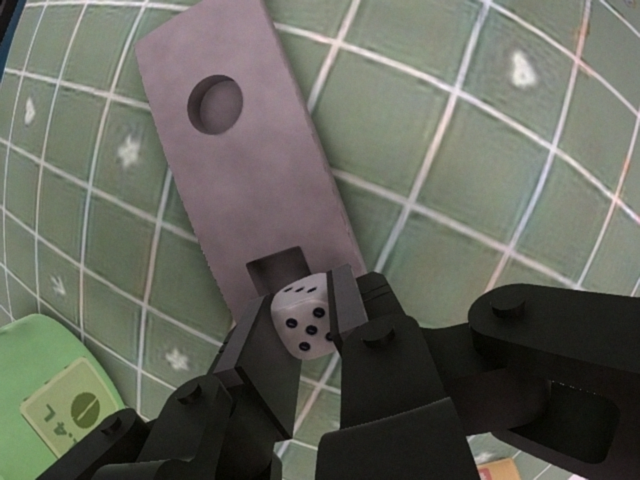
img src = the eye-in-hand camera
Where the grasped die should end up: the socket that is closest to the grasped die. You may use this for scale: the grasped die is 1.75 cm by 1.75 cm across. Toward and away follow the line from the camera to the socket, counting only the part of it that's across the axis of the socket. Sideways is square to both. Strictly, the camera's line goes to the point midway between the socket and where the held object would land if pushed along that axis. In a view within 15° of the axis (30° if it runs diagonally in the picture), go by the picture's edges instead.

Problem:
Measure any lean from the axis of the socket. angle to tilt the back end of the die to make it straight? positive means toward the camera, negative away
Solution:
-4°

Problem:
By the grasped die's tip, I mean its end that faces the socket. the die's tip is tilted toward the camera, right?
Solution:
no

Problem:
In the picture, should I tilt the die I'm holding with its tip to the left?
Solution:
No

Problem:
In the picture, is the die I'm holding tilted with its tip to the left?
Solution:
Yes

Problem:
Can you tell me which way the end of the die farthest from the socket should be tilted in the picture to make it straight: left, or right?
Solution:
Left

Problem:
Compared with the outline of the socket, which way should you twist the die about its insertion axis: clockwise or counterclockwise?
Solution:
Twist it clockwise.

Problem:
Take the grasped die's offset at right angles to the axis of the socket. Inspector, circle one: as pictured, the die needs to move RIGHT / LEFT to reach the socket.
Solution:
Left

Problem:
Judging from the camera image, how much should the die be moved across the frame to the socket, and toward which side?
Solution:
12.0 mm toward the left

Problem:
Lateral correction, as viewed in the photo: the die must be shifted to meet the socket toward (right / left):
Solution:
Left

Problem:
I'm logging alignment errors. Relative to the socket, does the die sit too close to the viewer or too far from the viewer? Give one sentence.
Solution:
It sits too close to the viewer.

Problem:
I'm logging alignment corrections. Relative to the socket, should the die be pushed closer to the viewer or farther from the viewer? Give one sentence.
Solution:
It should be pushed farther from the viewer.

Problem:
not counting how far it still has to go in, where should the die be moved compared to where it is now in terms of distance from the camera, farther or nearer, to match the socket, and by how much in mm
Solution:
farther, 6.9 mm
